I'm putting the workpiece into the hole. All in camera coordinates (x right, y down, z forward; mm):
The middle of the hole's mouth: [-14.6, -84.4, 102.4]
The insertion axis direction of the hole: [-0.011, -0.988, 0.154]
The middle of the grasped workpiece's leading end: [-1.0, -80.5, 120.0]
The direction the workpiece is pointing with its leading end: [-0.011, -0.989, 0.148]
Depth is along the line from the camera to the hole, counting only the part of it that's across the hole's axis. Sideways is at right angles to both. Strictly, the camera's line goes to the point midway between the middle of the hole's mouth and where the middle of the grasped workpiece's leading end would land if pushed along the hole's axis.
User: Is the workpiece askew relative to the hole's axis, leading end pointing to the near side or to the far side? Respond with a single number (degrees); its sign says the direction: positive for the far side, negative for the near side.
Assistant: -0.4
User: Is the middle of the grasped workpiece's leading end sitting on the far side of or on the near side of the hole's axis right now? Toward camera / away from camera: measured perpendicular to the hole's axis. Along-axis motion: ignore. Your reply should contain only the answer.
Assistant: Far side
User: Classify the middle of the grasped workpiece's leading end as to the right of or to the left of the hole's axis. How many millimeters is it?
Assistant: Right, 14.8 mm
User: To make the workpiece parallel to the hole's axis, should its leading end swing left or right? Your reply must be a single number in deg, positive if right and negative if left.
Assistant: 0.1
